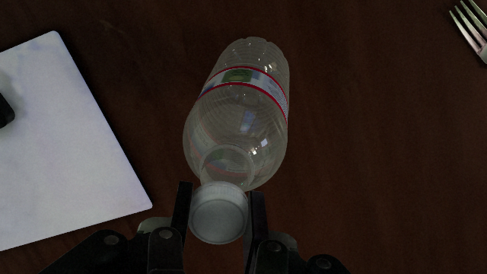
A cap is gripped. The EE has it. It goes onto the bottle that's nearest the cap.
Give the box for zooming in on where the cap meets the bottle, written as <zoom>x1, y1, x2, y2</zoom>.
<zoom>170, 120, 290, 240</zoom>
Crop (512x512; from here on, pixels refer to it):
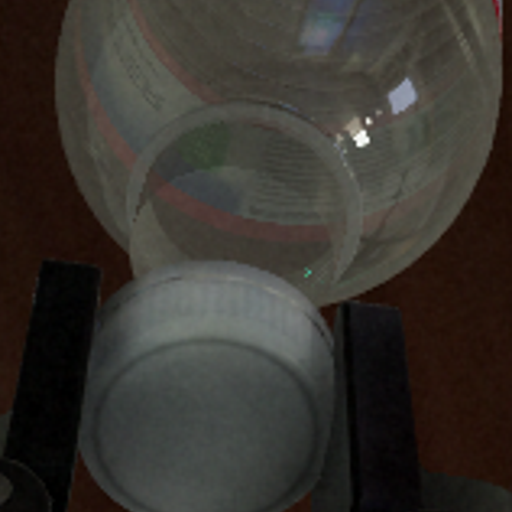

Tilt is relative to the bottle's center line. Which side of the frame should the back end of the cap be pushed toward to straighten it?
Left

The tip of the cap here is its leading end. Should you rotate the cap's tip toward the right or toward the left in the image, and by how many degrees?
Toward the right, 7°

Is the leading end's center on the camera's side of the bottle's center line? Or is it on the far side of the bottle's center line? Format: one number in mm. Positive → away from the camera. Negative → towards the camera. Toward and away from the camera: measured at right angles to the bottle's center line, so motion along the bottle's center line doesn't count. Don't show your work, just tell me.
4.1

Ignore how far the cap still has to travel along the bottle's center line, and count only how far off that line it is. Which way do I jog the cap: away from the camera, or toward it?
toward

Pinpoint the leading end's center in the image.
[208, 369]

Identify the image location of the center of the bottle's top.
[231, 258]

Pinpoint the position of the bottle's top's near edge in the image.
[254, 169]

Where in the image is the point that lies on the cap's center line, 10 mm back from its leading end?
[206, 424]

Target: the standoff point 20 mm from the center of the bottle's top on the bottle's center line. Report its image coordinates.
[205, 354]

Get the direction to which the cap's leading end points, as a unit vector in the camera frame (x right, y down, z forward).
[-0.03, -0.43, 0.90]

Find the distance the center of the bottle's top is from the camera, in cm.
22.1 cm

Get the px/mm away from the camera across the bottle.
7.2

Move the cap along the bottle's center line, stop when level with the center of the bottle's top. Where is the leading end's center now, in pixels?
[229, 288]
